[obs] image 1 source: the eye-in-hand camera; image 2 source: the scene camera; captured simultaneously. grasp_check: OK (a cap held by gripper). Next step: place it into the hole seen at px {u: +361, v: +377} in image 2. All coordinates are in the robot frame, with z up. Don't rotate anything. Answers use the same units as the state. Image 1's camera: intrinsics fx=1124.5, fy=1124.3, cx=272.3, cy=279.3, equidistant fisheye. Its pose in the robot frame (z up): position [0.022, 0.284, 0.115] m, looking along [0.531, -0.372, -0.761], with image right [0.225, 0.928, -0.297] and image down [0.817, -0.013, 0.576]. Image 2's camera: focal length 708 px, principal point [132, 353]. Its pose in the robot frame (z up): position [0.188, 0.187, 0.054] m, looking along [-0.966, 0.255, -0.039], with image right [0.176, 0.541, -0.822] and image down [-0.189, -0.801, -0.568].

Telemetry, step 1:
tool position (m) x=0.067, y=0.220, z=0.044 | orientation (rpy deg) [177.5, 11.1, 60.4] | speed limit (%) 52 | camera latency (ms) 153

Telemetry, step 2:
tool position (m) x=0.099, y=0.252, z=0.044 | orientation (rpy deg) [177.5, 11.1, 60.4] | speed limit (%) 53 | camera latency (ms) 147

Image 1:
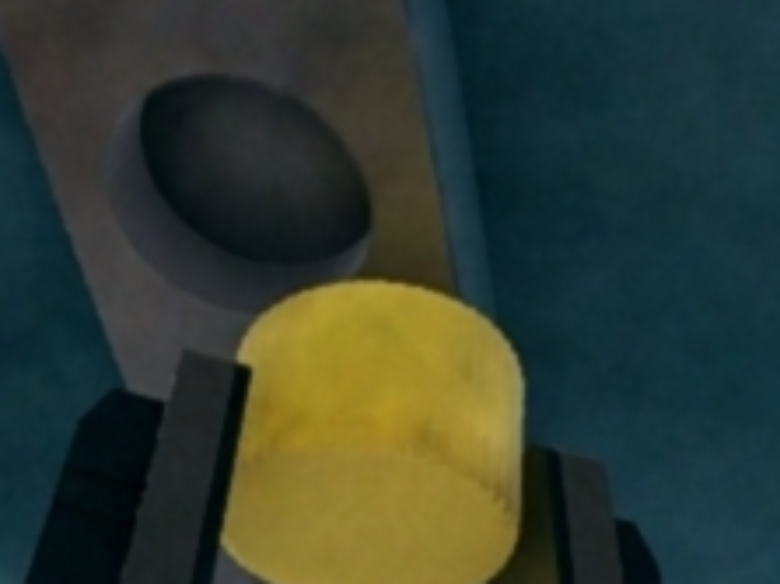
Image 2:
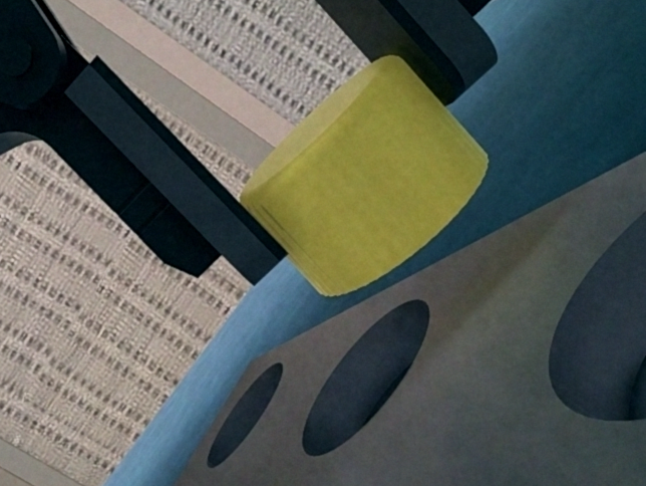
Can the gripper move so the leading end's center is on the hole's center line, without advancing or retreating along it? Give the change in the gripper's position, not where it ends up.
x=-0.015, y=-0.017, z=0.000
